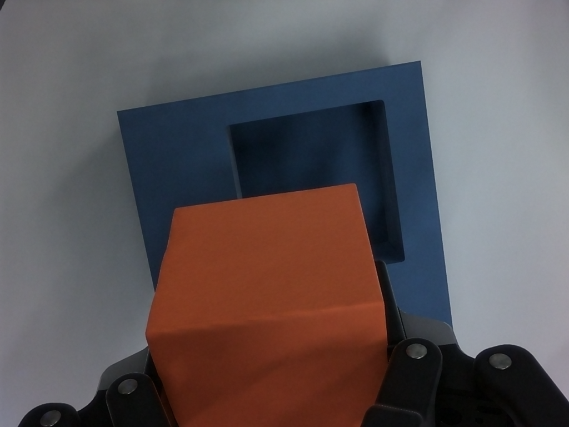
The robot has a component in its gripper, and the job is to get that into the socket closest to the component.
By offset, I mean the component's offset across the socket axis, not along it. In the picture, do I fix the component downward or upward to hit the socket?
Fix it upward in the picture.
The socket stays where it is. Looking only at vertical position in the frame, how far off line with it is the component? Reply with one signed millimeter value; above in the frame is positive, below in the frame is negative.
-22.1 mm
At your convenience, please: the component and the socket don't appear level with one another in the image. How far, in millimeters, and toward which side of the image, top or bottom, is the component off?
Toward the bottom, 22.1 mm
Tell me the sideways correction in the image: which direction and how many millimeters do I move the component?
Right, 15.5 mm
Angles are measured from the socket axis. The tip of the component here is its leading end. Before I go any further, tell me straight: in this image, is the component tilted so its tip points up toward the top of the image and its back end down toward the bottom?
Yes
